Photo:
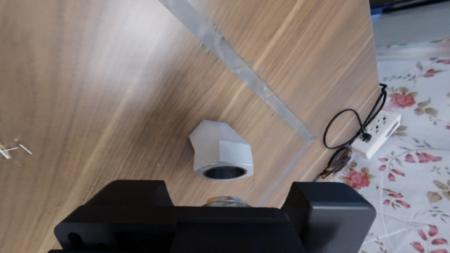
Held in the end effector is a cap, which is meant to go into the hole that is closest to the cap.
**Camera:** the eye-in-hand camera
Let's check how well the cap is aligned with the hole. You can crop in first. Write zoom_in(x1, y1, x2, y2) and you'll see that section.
zoom_in(180, 140, 280, 240)
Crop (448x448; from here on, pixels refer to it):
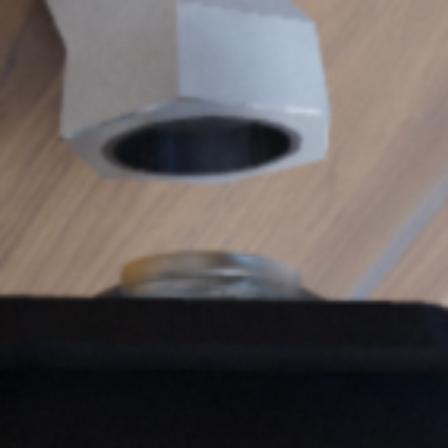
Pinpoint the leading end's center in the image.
(212, 273)
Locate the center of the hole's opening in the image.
(202, 150)
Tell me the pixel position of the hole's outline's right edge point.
(291, 145)
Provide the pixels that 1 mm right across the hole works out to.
3.9
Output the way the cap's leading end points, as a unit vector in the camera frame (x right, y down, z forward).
[0.03, -0.76, 0.65]
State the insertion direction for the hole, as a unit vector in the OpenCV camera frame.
[-0.05, -0.81, 0.58]
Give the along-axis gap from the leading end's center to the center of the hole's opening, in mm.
28
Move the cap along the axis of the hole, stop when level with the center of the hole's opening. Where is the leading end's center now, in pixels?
(205, 147)
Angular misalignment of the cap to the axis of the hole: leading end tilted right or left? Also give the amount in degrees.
4 degrees right
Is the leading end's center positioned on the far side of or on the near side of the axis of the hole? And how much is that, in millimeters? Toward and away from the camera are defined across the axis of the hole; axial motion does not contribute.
Can't tell exactly from this view: probably between 5 mm to the near side and 7 mm to the far side. I'd look again from closer, or from another side.
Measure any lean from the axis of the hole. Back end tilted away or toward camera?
toward
